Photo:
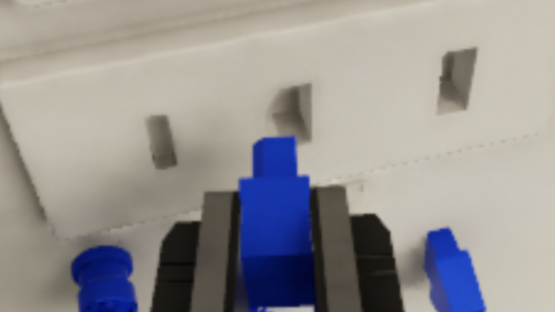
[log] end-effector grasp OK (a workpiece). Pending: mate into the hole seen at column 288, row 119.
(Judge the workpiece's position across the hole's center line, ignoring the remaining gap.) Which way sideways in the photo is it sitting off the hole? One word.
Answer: left
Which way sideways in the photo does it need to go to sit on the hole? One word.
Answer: right
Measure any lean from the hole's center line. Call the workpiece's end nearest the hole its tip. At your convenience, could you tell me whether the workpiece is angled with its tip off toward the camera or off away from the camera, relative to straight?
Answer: Toward
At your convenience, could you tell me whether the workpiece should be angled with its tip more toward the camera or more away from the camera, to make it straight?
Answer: Away
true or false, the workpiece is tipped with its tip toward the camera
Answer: true
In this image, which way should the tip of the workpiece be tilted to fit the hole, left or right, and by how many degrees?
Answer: Left, 14 degrees
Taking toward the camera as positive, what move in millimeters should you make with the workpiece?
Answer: -9 mm
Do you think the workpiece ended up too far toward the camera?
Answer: Yes
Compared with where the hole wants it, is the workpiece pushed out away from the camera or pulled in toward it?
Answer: Pulled in
